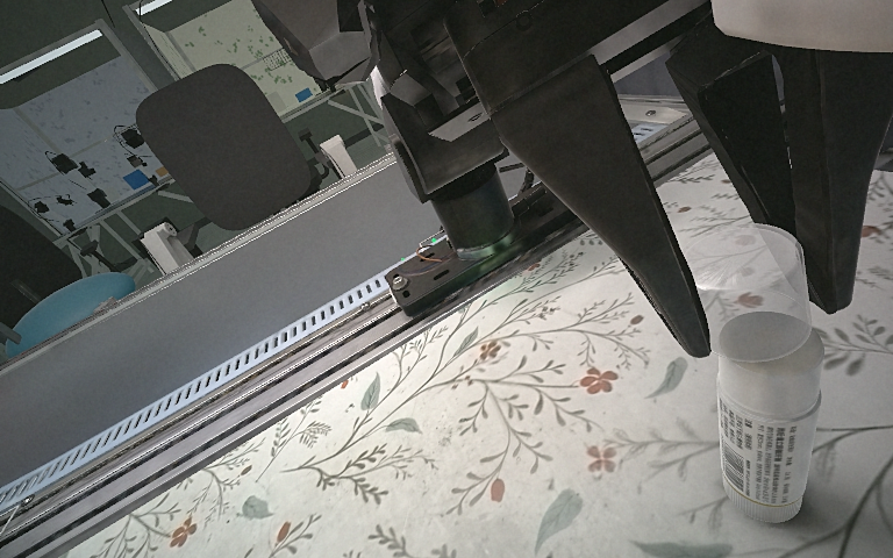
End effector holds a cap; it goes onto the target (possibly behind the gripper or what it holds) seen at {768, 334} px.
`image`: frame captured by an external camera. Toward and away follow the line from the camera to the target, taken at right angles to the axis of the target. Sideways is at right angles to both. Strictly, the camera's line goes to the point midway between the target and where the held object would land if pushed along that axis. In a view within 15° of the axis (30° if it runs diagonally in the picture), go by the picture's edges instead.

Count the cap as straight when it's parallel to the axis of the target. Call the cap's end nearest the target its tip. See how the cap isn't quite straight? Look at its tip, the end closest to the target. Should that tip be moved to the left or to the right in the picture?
Left
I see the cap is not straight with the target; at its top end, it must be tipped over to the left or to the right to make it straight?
It must be tipped to the right.
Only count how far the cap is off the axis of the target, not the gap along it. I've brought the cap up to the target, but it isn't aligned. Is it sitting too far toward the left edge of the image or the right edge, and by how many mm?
The left edge, 4.6 mm
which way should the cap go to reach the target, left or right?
right
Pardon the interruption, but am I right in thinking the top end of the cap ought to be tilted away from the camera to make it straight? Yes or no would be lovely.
Yes
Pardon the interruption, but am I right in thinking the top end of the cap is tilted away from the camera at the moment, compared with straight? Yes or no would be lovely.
No
